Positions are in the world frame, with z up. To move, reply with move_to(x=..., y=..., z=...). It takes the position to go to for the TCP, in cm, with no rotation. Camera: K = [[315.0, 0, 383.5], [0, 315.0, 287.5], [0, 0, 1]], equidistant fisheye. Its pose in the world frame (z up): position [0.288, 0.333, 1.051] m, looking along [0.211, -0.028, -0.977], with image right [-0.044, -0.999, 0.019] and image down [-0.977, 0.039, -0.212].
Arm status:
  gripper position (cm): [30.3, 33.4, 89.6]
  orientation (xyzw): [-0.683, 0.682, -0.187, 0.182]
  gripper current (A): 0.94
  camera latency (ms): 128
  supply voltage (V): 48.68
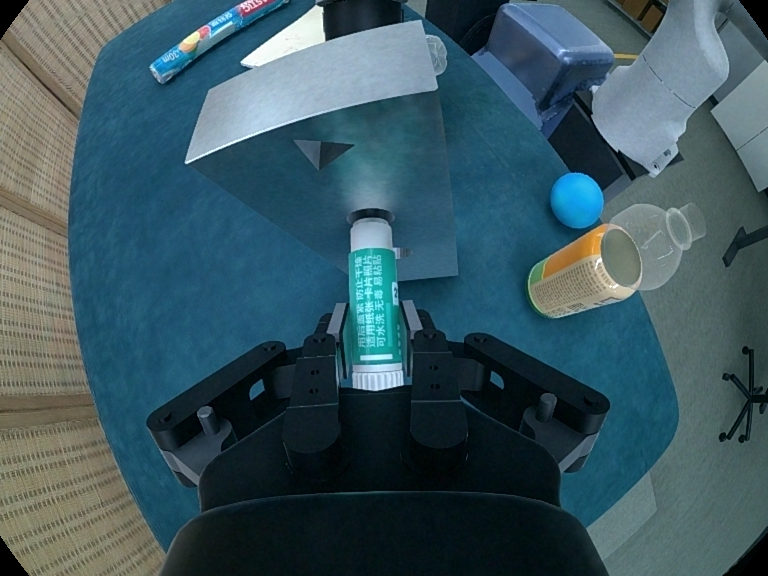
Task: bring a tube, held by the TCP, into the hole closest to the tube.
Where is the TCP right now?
[30.3, 33.4, 89.6]

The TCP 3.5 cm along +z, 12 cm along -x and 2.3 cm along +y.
move_to(x=18.3, y=35.7, z=93.1)
